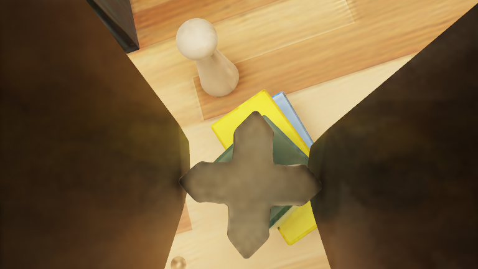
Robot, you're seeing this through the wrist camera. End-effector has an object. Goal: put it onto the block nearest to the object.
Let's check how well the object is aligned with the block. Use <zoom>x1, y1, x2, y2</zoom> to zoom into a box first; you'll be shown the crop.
<zoom>110, 29, 350, 269</zoom>
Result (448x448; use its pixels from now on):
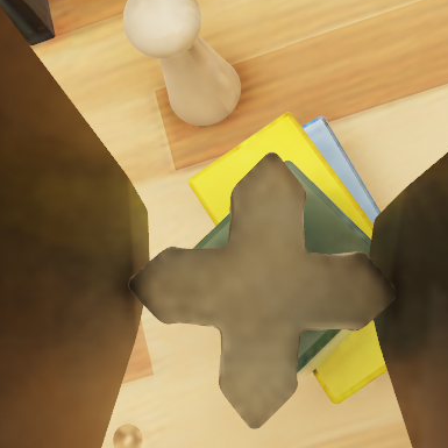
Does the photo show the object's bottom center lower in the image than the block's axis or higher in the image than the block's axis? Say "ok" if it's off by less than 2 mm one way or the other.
Lower
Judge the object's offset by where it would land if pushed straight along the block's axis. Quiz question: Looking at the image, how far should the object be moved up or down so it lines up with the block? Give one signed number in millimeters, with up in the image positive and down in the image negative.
+4 mm
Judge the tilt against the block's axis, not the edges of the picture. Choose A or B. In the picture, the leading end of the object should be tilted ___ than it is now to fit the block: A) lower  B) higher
A
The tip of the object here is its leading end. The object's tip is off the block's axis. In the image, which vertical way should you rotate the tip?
Down
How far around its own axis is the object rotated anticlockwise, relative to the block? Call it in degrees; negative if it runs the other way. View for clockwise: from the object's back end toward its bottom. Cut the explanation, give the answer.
-1
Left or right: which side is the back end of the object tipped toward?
Right
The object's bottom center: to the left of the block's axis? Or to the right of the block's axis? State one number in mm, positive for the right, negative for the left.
-3
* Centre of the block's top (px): (283, 268)
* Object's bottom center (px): (255, 283)
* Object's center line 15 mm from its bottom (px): (259, 285)
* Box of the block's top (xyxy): [169, 155, 403, 389]
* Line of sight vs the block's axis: 10°
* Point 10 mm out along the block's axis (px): (276, 259)
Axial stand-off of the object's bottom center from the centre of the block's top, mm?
Unclear from nearly end-on: roughly 8 to 22 mm. A look from the side would settle it.
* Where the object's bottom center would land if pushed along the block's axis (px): (266, 291)
